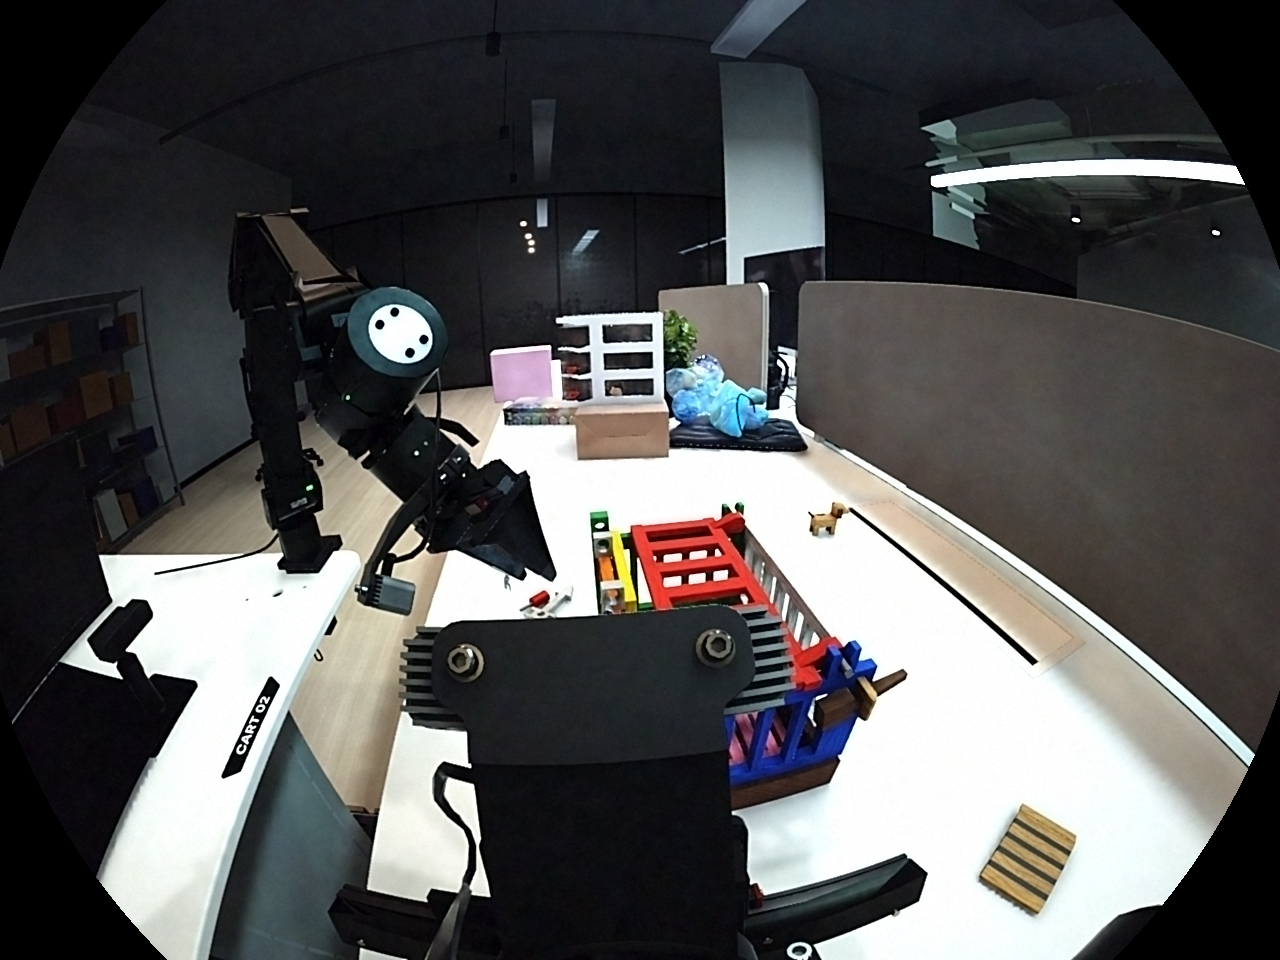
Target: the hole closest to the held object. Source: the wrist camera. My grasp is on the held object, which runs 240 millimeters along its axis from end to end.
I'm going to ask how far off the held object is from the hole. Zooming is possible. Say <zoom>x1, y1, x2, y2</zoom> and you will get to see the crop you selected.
<zoom>540, 560, 640, 660</zoom>
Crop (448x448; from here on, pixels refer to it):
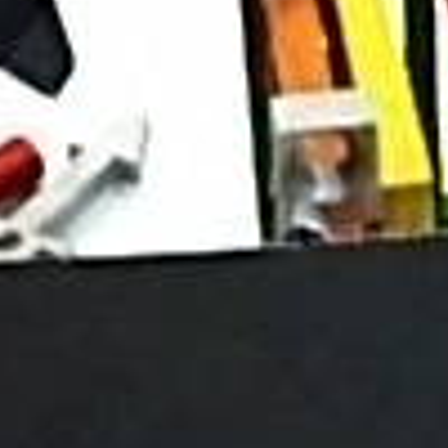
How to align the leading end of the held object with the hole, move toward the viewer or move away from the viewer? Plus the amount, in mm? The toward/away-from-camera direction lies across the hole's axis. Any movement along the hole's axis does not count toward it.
4.1 mm toward
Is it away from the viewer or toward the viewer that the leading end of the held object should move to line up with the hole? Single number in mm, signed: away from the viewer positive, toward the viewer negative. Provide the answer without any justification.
-4.1
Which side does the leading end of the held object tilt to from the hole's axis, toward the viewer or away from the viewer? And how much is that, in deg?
Unclear from this view: probably between 9.0° toward and 21.0° away. A closer look or another angle would help.
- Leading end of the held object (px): (303, 212)
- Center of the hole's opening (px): (328, 167)
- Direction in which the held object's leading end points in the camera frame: [-0.08, -0.45, 0.89]
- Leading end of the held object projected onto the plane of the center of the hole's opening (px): (300, 196)
